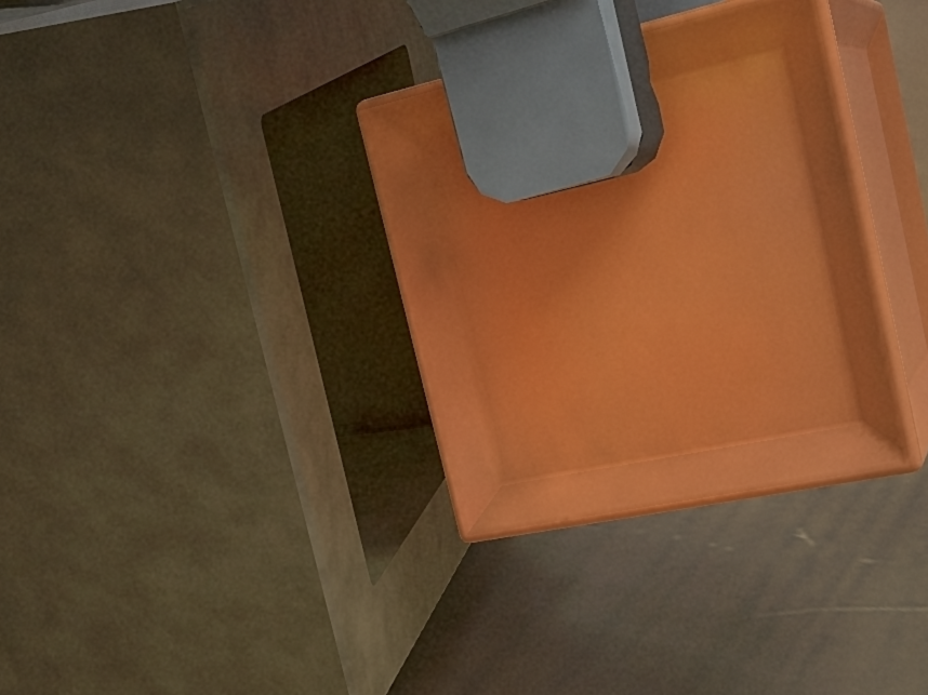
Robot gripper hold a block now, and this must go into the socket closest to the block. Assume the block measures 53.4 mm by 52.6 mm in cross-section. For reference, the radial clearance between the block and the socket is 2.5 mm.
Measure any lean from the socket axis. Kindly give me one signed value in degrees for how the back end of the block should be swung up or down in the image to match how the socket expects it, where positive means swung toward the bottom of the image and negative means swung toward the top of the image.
+5°
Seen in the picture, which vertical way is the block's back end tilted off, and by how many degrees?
Up, 5°
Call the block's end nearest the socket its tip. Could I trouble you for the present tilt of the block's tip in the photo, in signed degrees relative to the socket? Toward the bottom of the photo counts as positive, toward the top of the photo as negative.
+5°
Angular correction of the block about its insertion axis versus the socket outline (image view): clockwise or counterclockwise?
counterclockwise
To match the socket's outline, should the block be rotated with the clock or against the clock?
against
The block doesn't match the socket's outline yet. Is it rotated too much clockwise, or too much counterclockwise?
It's rotated too much clockwise.
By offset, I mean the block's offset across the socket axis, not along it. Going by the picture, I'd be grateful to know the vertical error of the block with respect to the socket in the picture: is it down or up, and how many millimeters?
Down, 2.4 mm
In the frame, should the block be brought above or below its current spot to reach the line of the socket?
Above
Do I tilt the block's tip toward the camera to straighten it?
Yes.
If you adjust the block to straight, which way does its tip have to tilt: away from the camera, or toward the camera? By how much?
Toward the camera, 6 degrees
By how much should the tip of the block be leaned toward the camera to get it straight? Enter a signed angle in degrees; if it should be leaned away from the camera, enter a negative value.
6°
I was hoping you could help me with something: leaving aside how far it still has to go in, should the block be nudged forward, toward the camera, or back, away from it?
forward
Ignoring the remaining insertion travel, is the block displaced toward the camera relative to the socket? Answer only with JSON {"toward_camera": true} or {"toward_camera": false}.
{"toward_camera": false}
